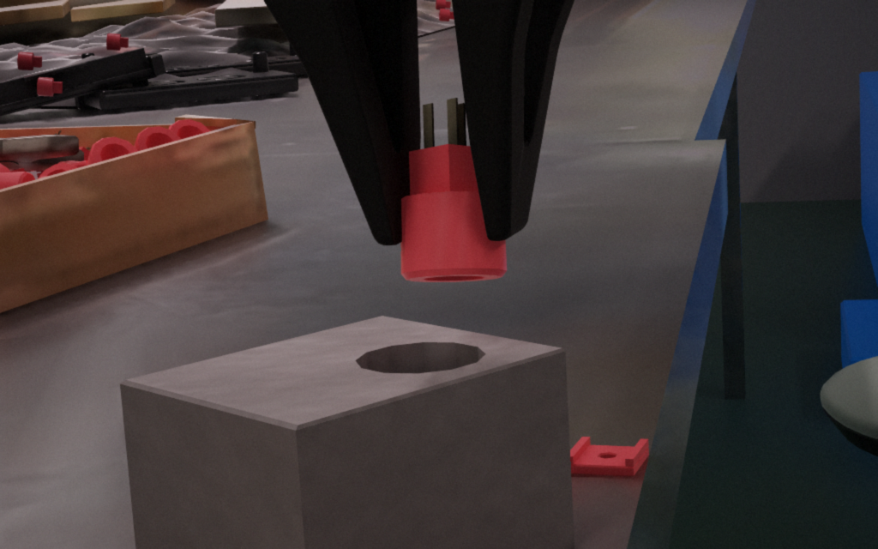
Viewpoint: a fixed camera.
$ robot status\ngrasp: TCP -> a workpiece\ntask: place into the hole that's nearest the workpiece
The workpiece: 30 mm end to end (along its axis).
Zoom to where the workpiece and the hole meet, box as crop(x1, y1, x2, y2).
crop(200, 0, 670, 470)
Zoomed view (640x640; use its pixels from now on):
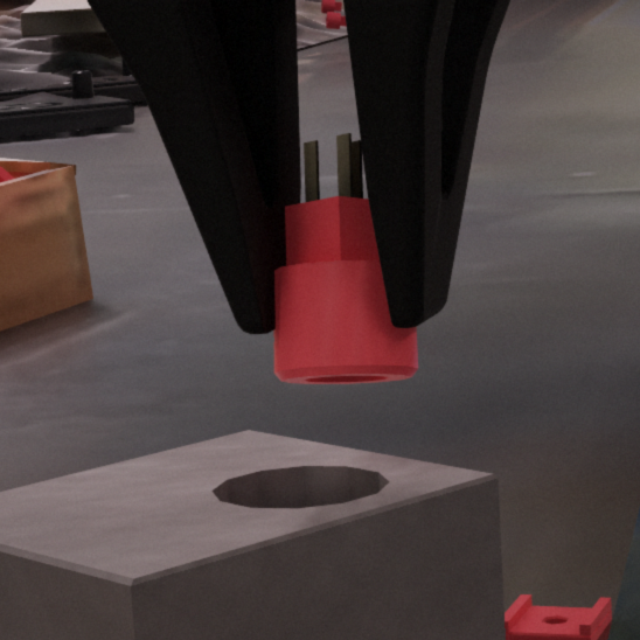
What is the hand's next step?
Tilt the workpiece's tail end 15.4° closer to the camera, pivoting on its leading end. Shift the workpiece 6.4 mm left and 2.2 mm farther from the camera. Then push it straight in.
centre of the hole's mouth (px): [300, 486]
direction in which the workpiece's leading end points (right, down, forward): [0.03, 1.00, -0.08]
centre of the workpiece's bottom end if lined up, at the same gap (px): [293, 378]
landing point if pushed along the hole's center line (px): [352, 487]
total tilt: 15.5°
